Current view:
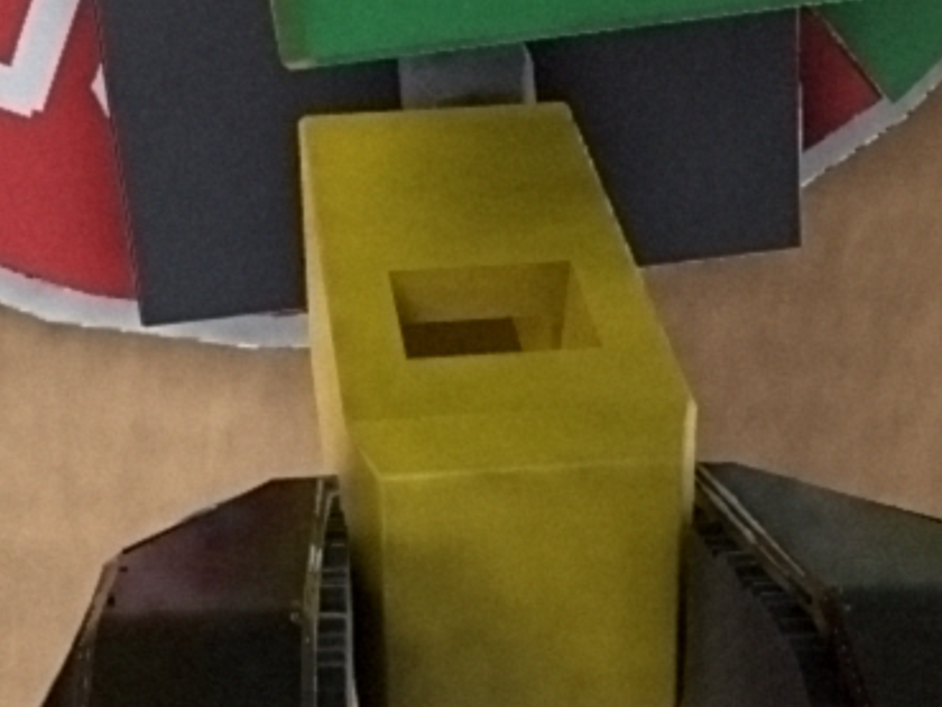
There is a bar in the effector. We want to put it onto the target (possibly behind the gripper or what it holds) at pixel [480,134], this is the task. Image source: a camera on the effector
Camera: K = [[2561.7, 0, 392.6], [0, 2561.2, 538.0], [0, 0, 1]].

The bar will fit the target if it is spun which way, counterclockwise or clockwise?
counterclockwise
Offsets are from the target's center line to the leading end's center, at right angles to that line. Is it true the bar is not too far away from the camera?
No
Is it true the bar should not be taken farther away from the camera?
Yes
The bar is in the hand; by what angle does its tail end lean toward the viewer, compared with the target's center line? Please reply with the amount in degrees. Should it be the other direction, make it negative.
-0.6
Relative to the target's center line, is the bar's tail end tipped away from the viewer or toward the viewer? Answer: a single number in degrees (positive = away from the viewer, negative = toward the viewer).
0.6
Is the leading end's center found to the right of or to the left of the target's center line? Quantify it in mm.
Left, 3.8 mm
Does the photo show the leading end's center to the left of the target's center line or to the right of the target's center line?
Left
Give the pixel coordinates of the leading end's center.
x=436, y=233
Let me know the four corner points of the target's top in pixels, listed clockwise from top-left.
x=422, y=89, x=531, y=76, x=538, y=179, x=431, y=192
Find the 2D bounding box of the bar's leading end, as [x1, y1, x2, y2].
[298, 99, 567, 360]
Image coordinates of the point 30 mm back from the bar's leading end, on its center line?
x=505, y=497
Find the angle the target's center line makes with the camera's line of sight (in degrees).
20.5°
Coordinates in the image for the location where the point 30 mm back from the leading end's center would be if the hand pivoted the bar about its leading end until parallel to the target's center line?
x=510, y=489
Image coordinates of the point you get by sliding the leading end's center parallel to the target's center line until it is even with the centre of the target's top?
x=432, y=218
